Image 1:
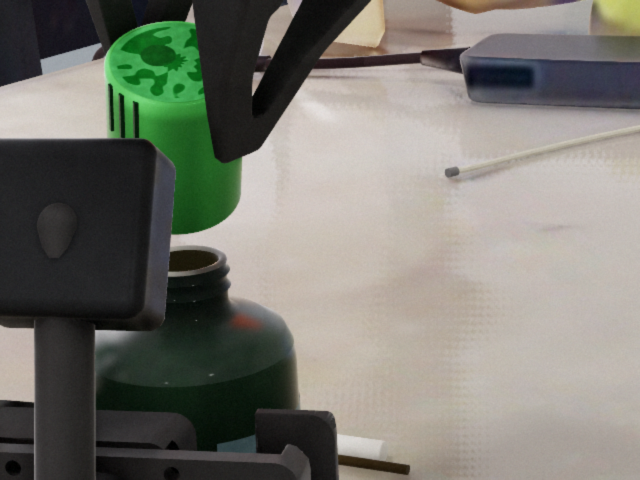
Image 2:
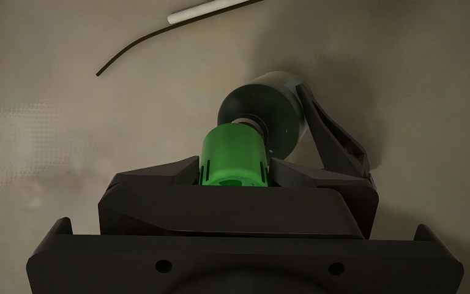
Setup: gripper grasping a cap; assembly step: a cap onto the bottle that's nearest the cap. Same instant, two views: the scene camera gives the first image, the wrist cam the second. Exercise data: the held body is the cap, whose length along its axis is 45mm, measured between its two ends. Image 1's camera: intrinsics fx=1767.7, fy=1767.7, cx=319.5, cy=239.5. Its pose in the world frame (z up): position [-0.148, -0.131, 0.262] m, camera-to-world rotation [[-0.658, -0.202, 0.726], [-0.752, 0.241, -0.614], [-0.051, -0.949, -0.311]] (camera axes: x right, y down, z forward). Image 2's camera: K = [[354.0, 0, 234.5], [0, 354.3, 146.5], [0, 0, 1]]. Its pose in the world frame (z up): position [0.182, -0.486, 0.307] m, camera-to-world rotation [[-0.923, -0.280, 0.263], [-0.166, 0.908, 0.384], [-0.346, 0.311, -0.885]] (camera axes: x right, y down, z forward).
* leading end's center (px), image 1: (175, 190)
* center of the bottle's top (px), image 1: (182, 258)
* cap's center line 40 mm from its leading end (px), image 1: (174, 77)
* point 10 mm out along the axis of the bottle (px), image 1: (179, 224)
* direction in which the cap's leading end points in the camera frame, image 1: [-0.05, 0.73, 0.69]
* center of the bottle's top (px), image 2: (244, 137)
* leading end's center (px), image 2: (233, 149)
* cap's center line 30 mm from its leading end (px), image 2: (233, 182)
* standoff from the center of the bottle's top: 20.1 mm
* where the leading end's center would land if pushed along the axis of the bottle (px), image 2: (244, 139)
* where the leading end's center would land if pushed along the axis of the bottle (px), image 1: (180, 259)
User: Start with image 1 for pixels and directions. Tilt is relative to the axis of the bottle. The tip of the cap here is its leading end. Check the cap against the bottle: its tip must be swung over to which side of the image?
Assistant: Right
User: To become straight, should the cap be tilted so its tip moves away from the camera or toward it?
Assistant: It should be tilted so its tip moves toward the camera.
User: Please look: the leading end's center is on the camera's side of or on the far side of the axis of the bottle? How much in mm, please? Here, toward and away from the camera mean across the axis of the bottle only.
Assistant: camera's side, 0.7 mm
